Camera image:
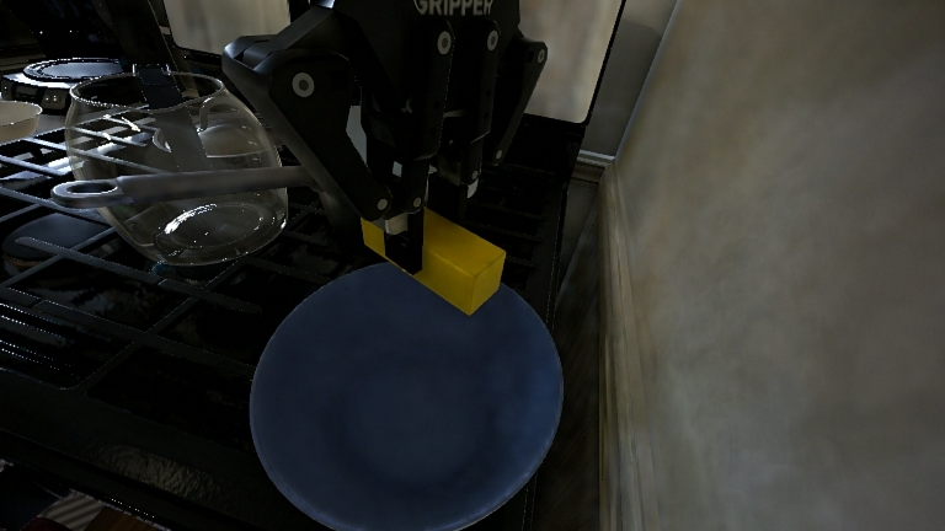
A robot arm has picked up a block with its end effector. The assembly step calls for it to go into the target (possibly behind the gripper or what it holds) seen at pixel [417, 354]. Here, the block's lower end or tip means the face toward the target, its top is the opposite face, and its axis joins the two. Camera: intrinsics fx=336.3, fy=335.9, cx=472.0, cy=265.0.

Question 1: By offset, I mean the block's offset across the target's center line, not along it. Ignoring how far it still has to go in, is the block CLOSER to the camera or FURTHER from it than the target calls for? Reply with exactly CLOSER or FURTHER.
FURTHER
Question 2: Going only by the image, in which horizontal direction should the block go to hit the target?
Leftward
